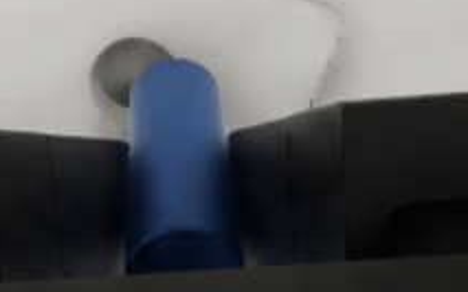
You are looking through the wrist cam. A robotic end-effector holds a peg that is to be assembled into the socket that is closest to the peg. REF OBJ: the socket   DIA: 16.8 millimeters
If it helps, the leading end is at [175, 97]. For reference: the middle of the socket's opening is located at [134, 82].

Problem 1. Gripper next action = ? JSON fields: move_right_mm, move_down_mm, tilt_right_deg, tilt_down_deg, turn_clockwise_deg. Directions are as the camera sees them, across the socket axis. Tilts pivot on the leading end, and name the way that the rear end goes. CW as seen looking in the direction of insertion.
{"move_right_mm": -7.5, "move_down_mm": -1.5, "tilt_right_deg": -2, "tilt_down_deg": -15, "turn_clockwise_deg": 0}
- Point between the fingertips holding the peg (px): [187, 161]
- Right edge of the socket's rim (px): [180, 83]
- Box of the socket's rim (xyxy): [89, 37, 180, 127]
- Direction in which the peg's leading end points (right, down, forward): [0.02, -0.48, 0.88]
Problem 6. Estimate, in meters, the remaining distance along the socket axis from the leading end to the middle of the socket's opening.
Unclear from nearly end-on: about 0.0000 to 0.0080 m. A side view would help.
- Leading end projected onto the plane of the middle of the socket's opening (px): [175, 91]
